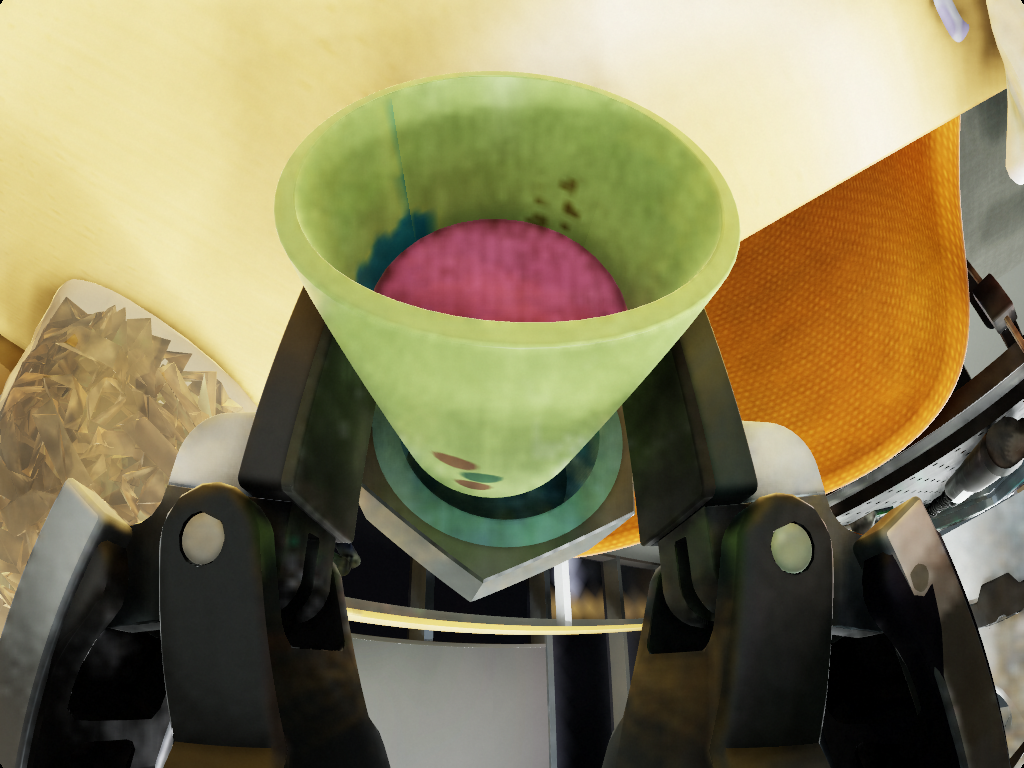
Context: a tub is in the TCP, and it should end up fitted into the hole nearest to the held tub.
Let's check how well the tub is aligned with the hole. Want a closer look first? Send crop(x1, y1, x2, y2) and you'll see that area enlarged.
crop(280, 0, 850, 570)
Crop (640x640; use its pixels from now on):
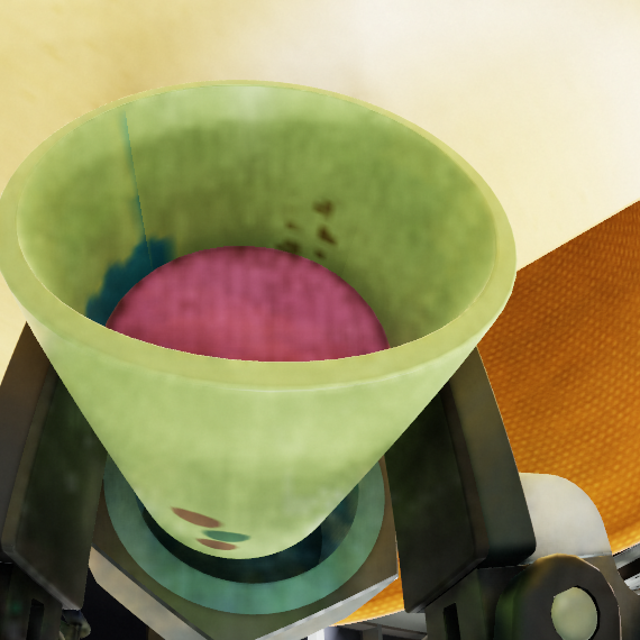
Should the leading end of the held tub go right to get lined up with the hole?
yes
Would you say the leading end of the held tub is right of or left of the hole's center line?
left
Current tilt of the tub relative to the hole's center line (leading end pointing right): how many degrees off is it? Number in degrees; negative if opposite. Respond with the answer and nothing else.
4
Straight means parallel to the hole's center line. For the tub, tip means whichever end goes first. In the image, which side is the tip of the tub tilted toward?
Right
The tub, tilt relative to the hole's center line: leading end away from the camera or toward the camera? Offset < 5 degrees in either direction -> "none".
away
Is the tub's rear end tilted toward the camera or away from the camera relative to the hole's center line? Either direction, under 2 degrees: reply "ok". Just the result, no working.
toward
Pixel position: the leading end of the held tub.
[238, 459]
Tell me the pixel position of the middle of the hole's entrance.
[248, 472]
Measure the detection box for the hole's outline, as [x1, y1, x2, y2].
[132, 384, 358, 583]
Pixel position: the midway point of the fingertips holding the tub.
[247, 320]
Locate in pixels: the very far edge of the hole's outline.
[269, 388]
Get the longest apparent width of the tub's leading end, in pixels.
206 px
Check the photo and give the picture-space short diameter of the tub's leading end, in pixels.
186 px
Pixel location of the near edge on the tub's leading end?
[213, 557]
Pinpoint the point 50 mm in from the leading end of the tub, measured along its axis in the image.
[257, 219]
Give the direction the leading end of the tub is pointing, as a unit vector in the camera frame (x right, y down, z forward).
[-0.07, 0.48, 0.87]
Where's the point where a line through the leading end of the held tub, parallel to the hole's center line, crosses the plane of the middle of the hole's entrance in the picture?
[236, 466]
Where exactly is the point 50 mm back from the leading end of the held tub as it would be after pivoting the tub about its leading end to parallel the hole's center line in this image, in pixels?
[302, 194]
